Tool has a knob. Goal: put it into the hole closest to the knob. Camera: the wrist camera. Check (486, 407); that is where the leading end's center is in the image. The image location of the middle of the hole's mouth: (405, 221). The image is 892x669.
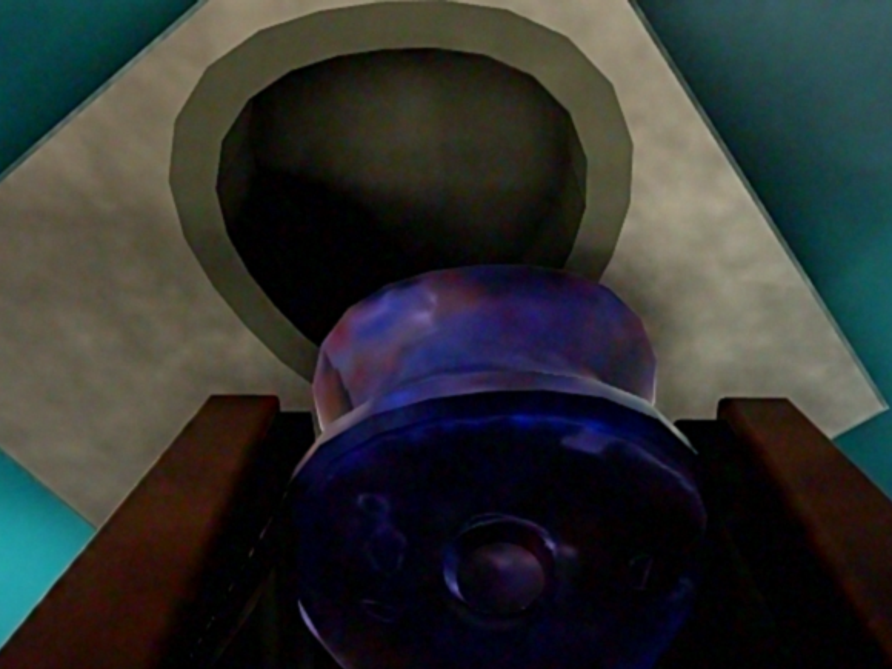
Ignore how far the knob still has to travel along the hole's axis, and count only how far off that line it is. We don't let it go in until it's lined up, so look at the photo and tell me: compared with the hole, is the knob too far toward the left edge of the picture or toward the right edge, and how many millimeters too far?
Toward the right edge, 6 mm

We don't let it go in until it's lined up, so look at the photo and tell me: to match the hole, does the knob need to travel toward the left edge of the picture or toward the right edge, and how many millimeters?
Toward the left edge, 6 mm

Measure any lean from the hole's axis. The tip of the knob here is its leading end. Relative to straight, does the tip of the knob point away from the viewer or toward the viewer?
away

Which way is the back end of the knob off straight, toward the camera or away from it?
Toward the camera, by 7°.

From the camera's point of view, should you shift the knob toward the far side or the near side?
The near side

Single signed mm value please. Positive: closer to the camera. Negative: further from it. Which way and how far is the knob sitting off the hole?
-12
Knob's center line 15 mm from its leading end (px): (495, 520)
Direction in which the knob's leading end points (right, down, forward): [-0.01, -0.40, 0.91]
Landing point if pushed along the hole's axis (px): (483, 364)
